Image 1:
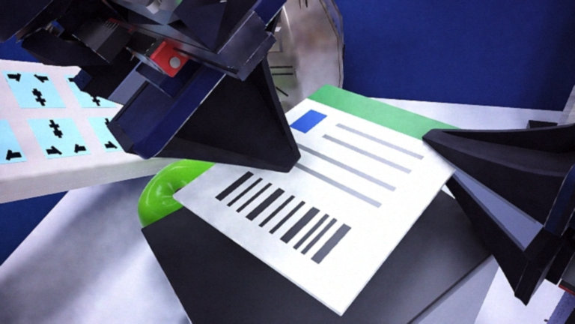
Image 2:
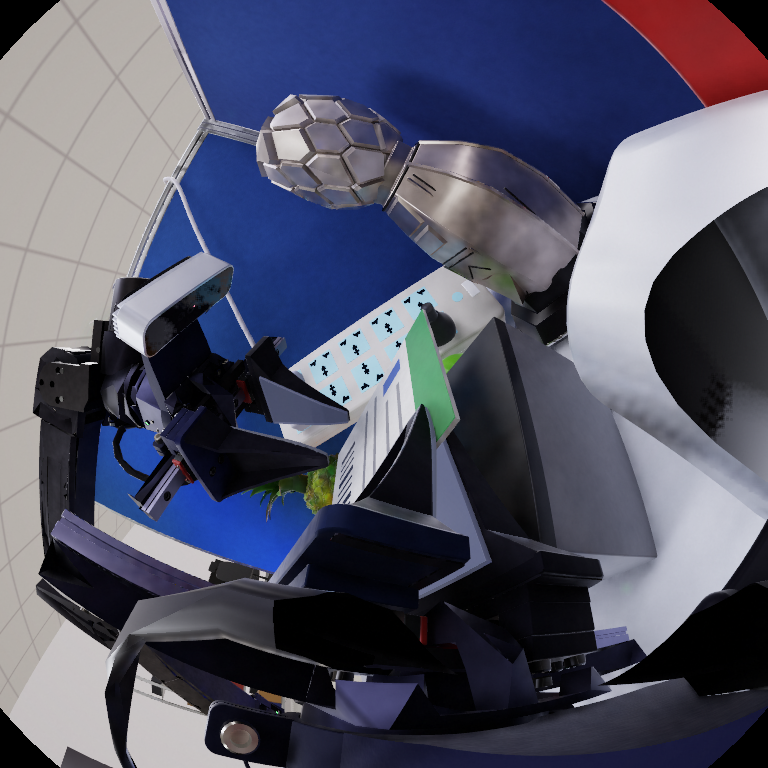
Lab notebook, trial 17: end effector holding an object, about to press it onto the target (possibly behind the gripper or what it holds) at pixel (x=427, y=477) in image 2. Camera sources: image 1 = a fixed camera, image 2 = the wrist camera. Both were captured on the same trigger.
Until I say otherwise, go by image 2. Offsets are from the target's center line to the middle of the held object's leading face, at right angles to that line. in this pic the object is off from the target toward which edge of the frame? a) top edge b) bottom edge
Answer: a
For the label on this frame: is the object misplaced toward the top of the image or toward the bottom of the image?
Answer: Top
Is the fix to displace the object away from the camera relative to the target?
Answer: Yes
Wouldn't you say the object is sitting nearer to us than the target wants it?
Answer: Yes
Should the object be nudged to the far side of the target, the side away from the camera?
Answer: Yes
